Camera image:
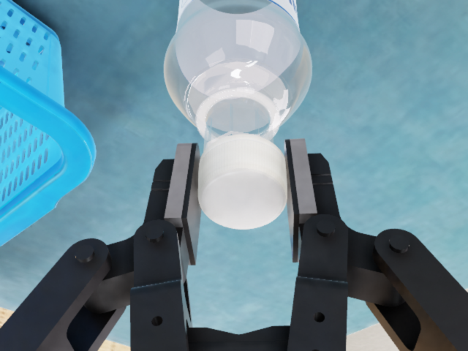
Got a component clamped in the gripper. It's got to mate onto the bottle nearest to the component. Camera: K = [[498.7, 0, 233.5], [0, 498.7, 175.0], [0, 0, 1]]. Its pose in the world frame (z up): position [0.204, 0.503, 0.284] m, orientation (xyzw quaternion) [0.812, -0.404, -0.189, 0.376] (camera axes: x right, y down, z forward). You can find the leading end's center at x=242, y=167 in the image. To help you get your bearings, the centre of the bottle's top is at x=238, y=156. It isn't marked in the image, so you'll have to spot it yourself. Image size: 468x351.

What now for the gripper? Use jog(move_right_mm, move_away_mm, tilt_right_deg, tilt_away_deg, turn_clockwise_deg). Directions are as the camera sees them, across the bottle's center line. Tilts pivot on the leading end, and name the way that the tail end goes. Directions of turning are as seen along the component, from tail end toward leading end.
jog(-1.5, -2.6, 1, 7, 0)
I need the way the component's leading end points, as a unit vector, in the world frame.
[-0.09, -0.09, -0.99]
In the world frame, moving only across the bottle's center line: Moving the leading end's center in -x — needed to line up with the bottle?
No
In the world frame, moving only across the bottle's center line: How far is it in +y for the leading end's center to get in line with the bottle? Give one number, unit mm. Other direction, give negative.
2.8
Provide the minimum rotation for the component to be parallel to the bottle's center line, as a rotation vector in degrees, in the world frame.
[5, -5, 0]
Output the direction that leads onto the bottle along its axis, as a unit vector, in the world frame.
[0.00, 0.00, -1.00]
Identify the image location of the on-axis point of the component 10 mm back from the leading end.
x=242, y=187
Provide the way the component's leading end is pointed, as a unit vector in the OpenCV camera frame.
[0.02, -0.68, 0.74]
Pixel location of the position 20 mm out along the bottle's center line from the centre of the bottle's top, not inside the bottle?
x=238, y=201
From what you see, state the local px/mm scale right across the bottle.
2.8
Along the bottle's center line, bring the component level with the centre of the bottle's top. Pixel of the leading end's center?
x=242, y=161
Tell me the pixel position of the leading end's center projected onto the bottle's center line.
x=238, y=163
